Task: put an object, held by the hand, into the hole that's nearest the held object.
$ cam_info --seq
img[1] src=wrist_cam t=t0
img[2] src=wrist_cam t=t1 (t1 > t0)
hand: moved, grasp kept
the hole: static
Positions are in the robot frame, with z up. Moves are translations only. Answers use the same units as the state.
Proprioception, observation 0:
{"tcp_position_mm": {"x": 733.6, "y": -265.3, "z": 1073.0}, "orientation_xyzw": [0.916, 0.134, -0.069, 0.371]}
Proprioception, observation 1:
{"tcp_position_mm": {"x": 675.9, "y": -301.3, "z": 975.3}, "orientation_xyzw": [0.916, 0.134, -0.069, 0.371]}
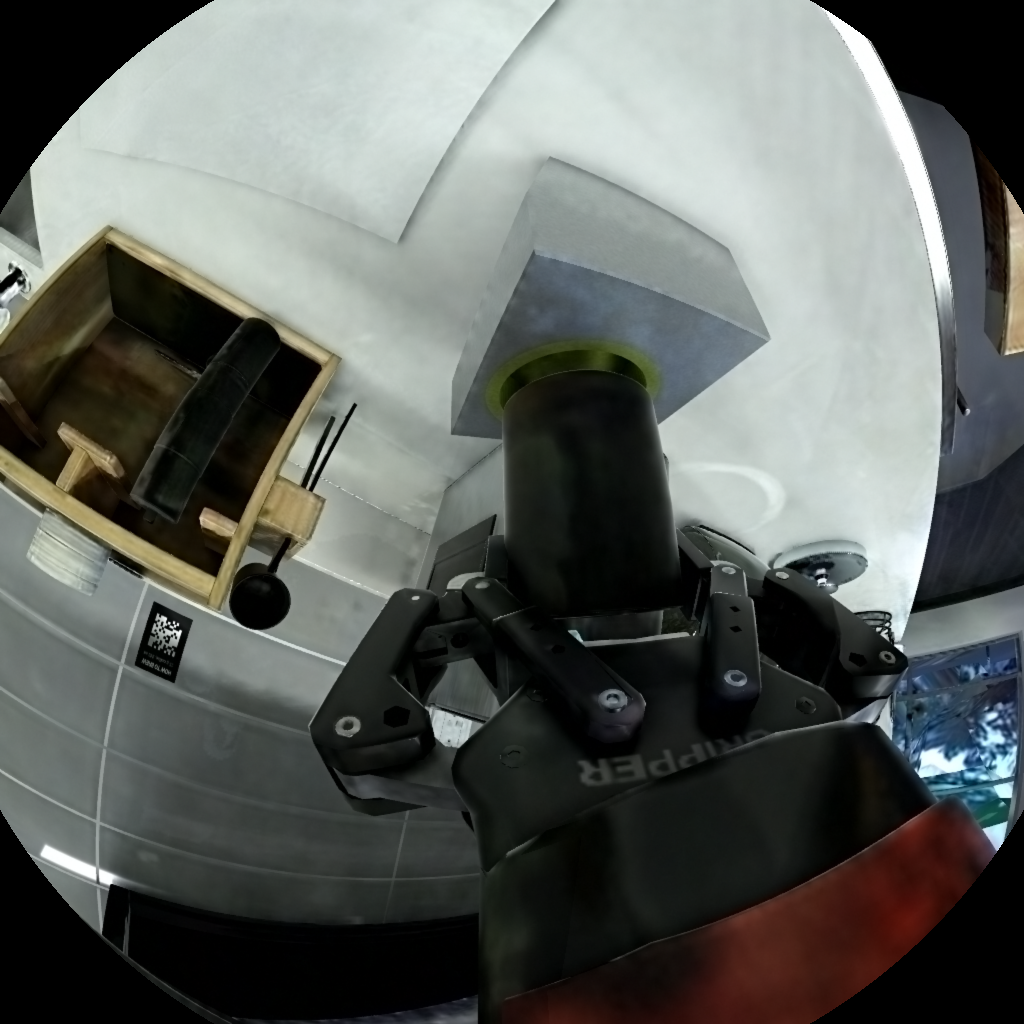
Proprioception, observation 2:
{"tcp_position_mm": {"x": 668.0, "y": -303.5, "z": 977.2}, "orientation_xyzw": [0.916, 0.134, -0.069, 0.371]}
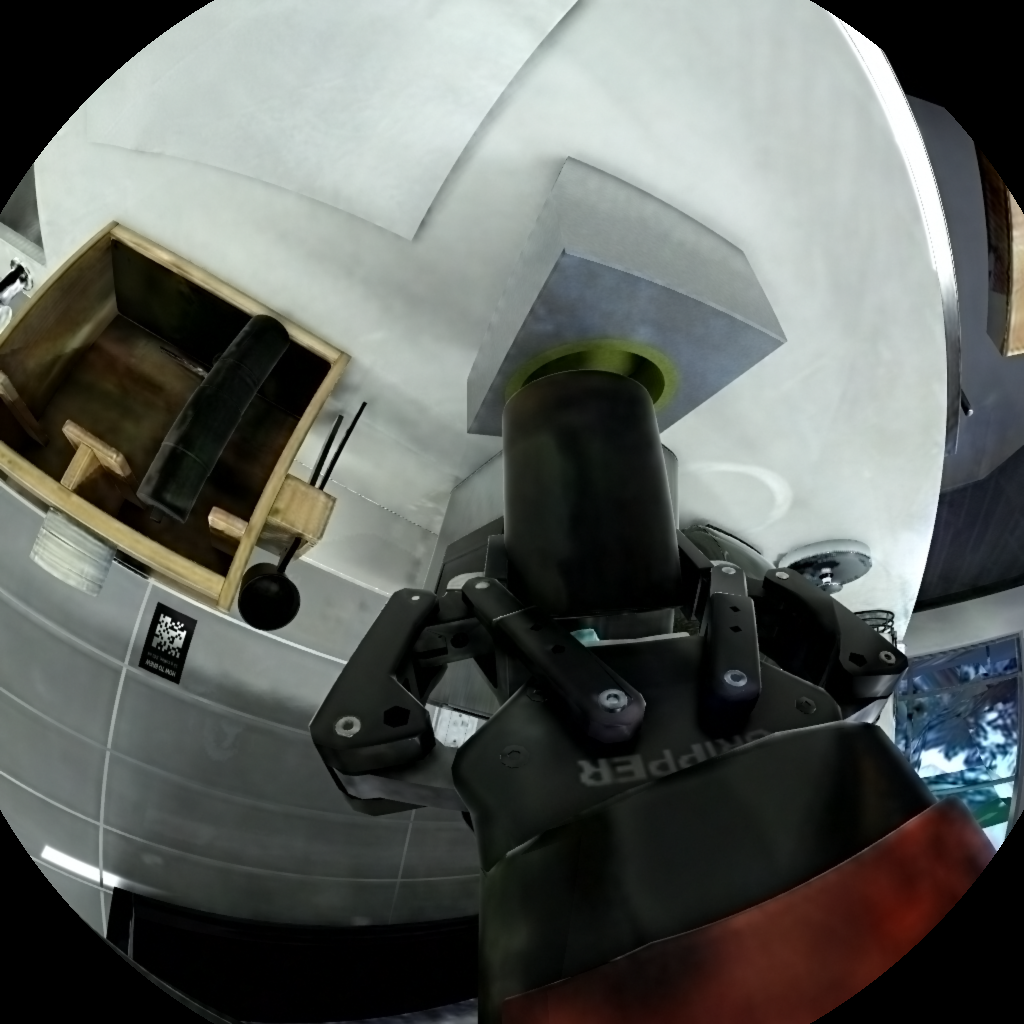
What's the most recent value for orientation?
[0.916, 0.134, -0.069, 0.371]

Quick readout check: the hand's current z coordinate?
977.2 mm
